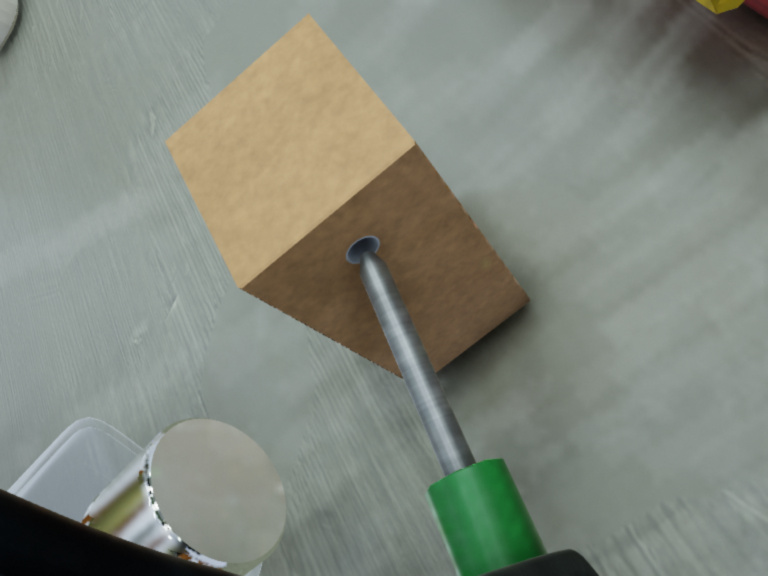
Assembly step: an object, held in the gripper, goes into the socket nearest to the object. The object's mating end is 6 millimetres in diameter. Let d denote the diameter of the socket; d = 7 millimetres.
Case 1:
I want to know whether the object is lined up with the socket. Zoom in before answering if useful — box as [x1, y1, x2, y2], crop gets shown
[320, 190, 500, 370]
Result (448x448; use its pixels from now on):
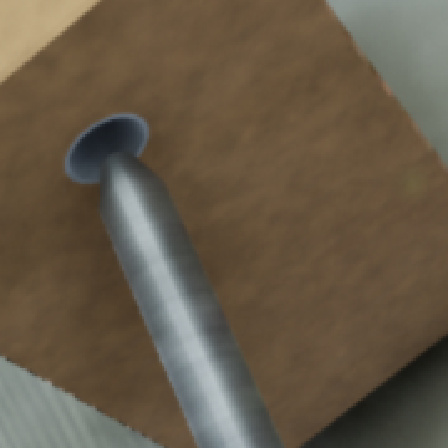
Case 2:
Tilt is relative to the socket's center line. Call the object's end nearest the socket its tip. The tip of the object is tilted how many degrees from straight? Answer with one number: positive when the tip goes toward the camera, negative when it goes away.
+5.0°
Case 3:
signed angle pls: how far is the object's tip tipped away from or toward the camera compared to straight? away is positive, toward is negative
-5.0°
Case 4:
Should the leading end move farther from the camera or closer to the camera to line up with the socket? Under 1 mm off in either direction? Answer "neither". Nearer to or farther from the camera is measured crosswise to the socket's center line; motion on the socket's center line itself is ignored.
neither
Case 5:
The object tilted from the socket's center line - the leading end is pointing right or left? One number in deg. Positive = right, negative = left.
8.9
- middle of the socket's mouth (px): [107, 149]
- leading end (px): [115, 159]
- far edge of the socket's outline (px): [120, 169]
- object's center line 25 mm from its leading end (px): [230, 421]
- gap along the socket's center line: 1.2 mm
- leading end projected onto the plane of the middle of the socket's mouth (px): [109, 150]
